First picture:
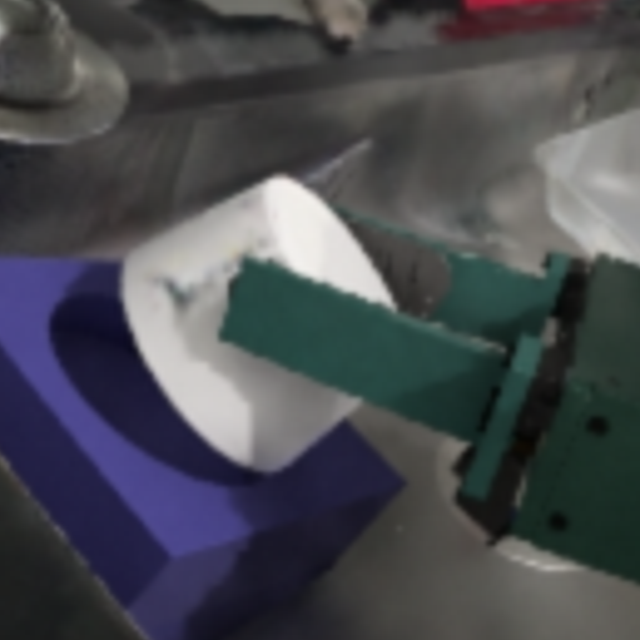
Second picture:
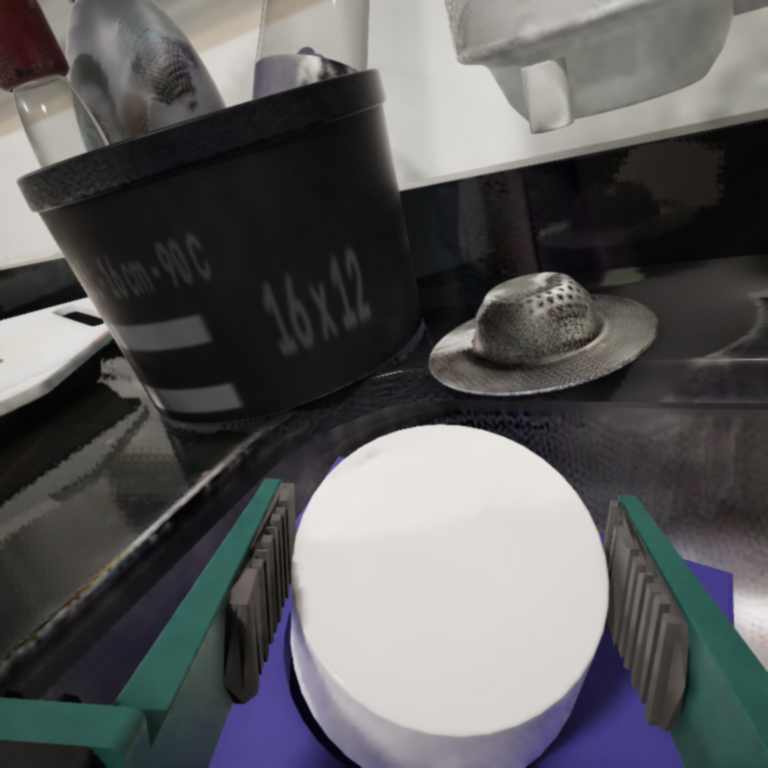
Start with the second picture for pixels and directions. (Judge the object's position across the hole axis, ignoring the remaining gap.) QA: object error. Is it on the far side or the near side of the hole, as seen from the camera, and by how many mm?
Near side, 4.8 mm
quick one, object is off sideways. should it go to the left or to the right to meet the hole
to the left
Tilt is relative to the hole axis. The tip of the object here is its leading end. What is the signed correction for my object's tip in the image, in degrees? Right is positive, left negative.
2°
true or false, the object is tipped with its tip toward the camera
false
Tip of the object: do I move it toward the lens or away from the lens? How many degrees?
Toward the lens, 16°
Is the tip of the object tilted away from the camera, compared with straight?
Yes
